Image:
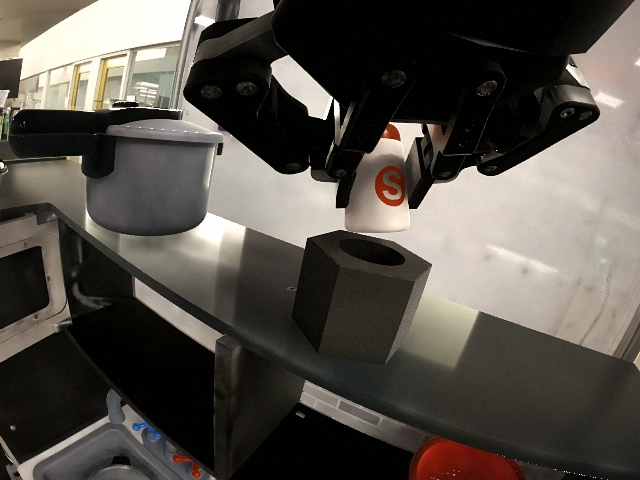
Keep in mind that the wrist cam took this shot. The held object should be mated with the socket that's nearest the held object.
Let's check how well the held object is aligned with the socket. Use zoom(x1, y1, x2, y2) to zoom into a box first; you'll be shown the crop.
zoom(280, 140, 460, 320)
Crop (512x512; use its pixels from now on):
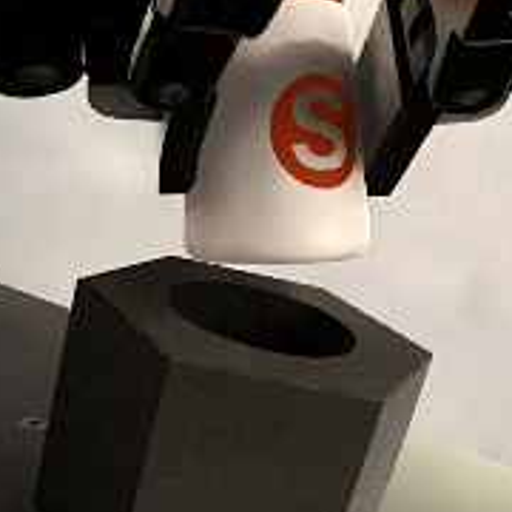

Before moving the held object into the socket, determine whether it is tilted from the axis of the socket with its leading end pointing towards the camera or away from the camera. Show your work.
If it were straight, the held object would be seen about 77° from end-on
It's seen about 86° from end-on
Its top leans 86 - 77 = 9° away from the camera, so its leading end points towards the camera
Answer: towards

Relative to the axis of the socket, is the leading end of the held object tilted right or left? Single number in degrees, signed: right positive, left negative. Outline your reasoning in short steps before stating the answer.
Leading end at (276, 259)
30 mm back along its center line: (272, 97)
If it were straight, that would be at (316, 101)
The difference has a component of 44.7 px left
At about 5.48 px/mm, that's 44.7 / 5.48 = 8.2 mm
Its top leans asin(8.2 / 30) = 16° that way, so its leading end points right
Answer: 16

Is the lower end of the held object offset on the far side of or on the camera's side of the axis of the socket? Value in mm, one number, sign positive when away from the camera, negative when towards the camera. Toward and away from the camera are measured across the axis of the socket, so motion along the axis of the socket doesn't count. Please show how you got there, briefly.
Leading end at (276, 259), socket at (261, 316)
Gap along the axis ≈ 9.7 mm
Pushed straight in, it lands at (264, 307)
Its miss has a component of 8.9 px away from the camera
Scale that way ≈ 1.55 px/mm
Offset = 8.9 / 1.55 = 5.7 mm
Answer: 5.7

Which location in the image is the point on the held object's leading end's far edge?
(281, 253)

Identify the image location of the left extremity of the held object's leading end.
(188, 260)

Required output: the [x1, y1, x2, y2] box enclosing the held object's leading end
[188, 253, 365, 265]

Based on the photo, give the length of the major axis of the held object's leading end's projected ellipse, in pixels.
177 px

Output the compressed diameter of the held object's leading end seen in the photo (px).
12 px

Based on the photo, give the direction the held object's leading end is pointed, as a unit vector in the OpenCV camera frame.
[0.03, 1.00, 0.09]
